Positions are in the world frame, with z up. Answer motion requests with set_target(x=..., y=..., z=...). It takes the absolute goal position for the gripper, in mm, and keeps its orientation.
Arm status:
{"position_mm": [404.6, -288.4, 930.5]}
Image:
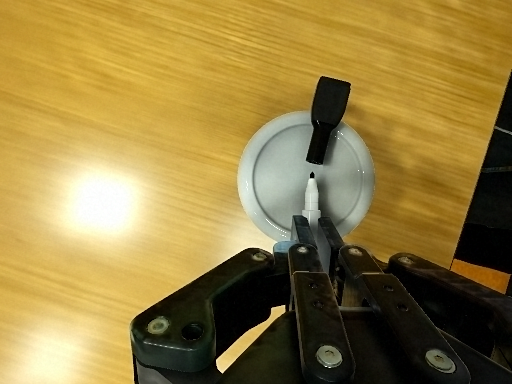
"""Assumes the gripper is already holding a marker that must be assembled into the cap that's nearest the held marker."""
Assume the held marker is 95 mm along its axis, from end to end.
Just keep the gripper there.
set_target(x=404.6, y=-288.4, z=930.5)
